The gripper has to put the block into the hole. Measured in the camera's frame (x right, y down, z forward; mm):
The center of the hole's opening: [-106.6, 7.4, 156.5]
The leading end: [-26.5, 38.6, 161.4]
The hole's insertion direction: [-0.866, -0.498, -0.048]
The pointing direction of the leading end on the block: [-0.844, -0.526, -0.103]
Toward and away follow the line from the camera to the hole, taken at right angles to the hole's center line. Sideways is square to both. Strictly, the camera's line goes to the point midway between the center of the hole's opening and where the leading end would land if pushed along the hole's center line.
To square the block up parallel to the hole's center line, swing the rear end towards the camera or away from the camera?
towards
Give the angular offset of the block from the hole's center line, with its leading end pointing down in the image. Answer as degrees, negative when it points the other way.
-1
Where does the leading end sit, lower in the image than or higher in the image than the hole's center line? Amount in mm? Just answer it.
higher, 12.5 mm
